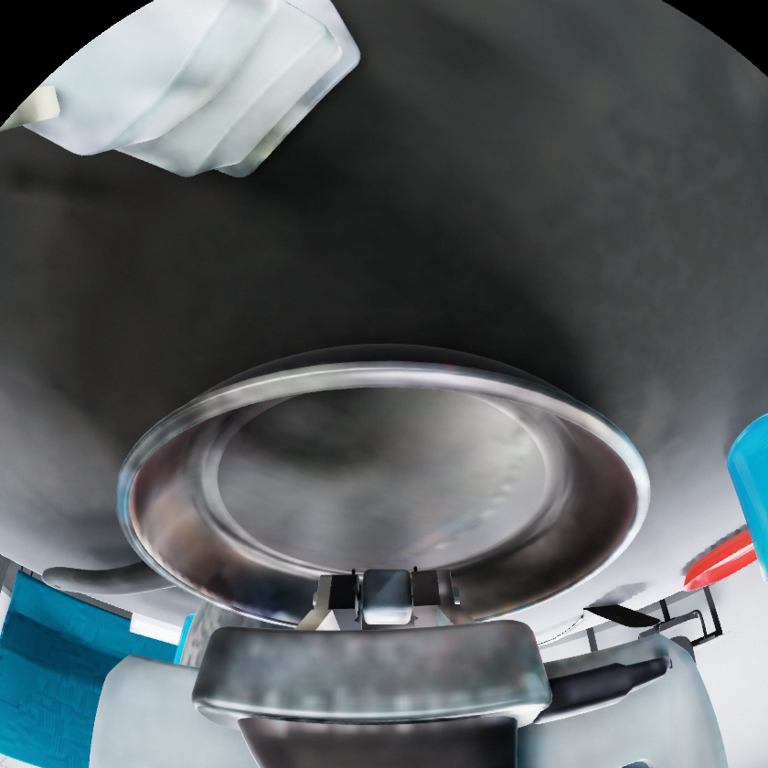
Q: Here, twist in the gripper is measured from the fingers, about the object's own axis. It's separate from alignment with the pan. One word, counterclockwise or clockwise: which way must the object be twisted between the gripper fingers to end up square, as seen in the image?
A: counterclockwise

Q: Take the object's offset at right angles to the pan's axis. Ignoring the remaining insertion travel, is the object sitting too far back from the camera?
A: No.

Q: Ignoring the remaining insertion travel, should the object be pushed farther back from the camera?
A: Yes.

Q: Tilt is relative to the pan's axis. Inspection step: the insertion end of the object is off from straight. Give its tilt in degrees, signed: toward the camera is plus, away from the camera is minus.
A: -9°

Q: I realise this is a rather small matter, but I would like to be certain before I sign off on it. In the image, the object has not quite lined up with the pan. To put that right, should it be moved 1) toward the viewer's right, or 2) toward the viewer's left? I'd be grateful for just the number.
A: 2

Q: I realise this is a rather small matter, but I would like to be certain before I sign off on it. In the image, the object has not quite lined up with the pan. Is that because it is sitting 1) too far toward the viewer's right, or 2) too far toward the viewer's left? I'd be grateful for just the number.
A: 1

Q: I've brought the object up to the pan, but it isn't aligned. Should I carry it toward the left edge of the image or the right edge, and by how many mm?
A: The left edge, 1 mm
